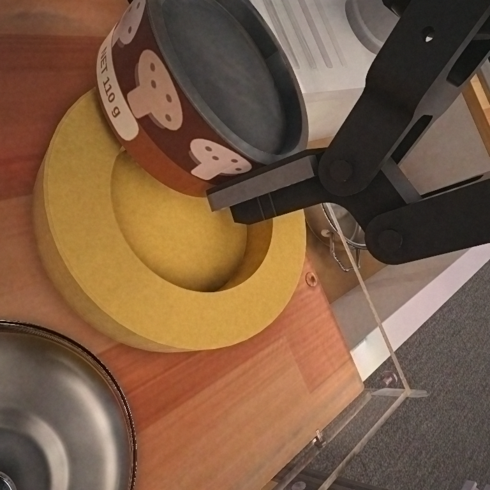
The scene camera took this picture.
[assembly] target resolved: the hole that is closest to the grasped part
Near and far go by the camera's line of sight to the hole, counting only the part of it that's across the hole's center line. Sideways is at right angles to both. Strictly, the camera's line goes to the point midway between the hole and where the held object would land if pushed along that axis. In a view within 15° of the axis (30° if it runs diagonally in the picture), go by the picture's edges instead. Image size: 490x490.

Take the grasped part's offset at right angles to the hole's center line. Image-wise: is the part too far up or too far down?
Too far up

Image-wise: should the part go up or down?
Down

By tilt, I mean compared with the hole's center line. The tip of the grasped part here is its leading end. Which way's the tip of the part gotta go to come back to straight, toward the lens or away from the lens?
Away
